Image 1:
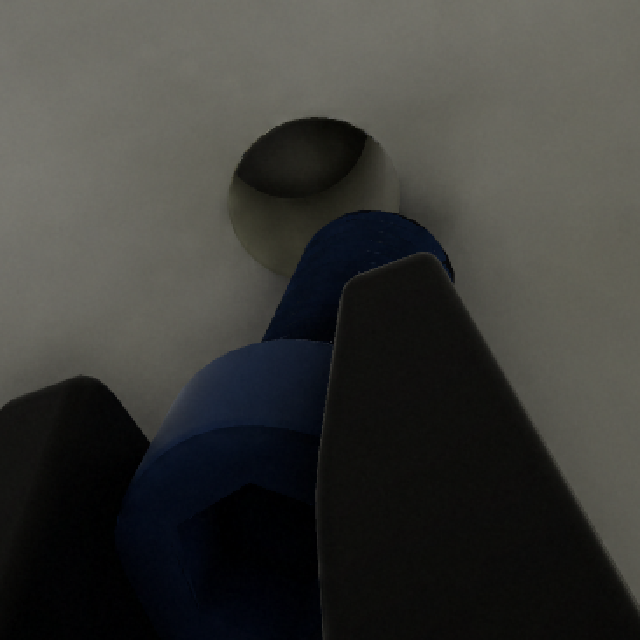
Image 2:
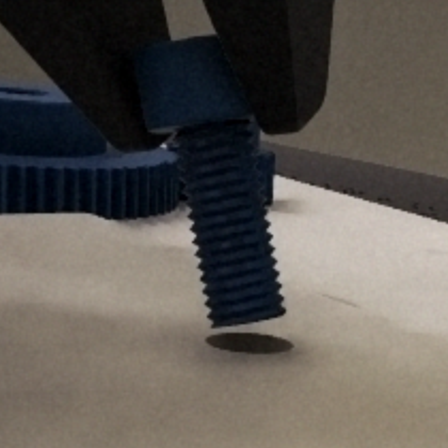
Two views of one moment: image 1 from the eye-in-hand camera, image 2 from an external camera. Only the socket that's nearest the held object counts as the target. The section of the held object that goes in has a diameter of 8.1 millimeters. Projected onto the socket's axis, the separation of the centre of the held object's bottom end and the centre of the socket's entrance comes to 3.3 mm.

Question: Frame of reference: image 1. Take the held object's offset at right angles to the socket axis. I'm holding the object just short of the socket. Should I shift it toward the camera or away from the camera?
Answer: I should shift it toward the camera.
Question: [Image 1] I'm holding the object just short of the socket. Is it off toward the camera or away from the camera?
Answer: It's off away from the camera.
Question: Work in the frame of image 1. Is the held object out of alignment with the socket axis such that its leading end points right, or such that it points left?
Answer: right
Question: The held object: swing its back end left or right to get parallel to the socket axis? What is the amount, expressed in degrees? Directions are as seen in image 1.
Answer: 16° right
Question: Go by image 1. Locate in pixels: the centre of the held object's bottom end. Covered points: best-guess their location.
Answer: (377, 277)
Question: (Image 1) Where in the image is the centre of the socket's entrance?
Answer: (314, 200)
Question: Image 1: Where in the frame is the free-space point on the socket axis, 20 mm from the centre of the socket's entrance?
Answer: (357, 346)
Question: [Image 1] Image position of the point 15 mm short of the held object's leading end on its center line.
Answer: (326, 412)
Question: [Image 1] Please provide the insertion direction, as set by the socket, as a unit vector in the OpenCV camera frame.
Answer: [-0.09, -0.27, 0.96]
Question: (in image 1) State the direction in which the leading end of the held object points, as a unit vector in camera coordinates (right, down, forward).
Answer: [0.18, -0.33, 0.93]
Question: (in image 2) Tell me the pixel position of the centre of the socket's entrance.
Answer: (249, 342)
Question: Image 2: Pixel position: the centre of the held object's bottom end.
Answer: (248, 320)
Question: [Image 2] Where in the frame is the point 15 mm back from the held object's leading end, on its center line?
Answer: (220, 174)
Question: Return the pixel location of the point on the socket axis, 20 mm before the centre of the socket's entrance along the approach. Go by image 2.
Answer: (259, 152)
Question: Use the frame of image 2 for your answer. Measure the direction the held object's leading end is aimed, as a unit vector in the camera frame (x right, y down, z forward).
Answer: [0.15, 0.97, 0.18]
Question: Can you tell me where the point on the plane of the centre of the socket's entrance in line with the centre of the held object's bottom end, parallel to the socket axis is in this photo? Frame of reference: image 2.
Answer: (246, 352)
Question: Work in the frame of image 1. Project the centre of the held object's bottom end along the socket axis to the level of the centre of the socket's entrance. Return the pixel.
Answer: (370, 255)
